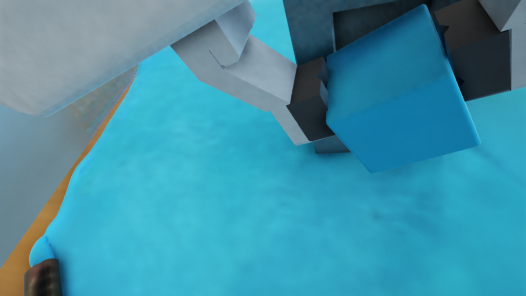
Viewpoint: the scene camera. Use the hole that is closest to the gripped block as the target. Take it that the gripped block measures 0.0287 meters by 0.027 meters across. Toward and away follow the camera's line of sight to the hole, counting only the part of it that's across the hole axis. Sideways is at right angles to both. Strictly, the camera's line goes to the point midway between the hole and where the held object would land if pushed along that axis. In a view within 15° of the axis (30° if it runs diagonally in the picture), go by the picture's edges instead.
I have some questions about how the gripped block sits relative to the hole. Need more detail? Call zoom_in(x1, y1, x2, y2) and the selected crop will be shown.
zoom_in(250, 0, 490, 240)
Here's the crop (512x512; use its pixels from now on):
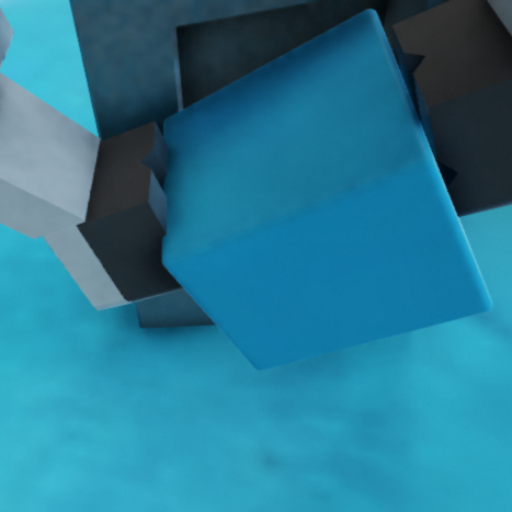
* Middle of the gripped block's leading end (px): (296, 137)
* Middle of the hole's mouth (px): (288, 103)
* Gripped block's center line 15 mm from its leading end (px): (310, 208)
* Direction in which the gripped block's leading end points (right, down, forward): [0.14, -0.79, 0.60]
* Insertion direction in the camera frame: [0.14, -0.80, 0.59]
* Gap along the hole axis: 5.7 mm
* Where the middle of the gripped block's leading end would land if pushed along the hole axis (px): (292, 112)

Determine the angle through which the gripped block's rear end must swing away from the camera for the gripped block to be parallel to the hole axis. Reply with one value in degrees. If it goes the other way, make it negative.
+1

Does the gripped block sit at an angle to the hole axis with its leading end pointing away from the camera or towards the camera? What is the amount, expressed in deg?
1 deg away

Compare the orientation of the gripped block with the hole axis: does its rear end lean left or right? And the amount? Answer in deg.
0 deg

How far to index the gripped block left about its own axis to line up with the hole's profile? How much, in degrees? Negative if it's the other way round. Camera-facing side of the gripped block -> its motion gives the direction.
-25

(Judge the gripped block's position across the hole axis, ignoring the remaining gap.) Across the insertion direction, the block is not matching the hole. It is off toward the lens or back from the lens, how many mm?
Back from the lens, 1.9 mm.

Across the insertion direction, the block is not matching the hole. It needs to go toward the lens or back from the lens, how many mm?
Toward the lens, 1.9 mm.

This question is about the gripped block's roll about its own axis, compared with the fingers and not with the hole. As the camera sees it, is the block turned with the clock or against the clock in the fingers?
against

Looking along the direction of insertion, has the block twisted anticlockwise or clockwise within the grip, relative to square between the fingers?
anticlockwise
